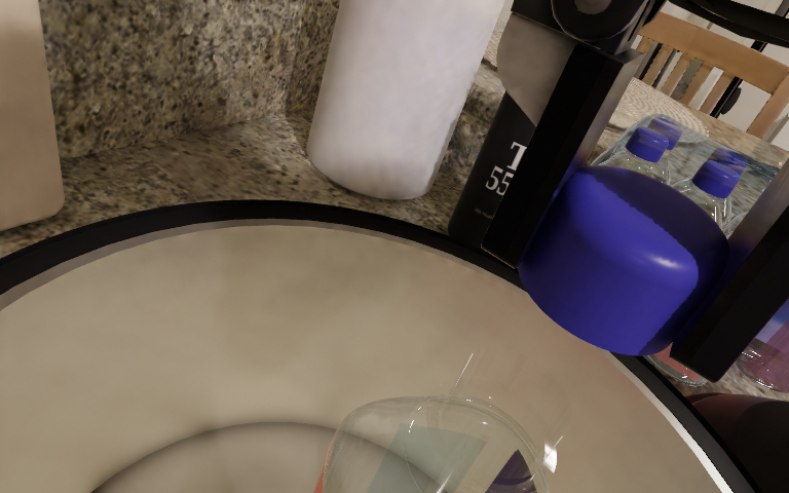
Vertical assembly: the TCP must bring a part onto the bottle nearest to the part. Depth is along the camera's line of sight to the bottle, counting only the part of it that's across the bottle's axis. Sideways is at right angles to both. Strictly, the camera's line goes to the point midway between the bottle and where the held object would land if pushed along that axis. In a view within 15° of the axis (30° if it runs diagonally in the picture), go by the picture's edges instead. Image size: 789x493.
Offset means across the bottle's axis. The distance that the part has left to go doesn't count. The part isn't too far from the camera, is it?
Yes, it is.
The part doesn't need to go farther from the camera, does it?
No, it doesn't.
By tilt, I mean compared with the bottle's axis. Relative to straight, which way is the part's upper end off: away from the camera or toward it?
Its upper end is off toward the camera.
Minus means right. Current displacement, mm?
-1.8 mm
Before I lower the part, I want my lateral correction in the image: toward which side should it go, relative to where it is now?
The left.
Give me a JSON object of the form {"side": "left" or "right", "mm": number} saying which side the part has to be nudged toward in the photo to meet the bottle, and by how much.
{"side": "left", "mm": 1.8}
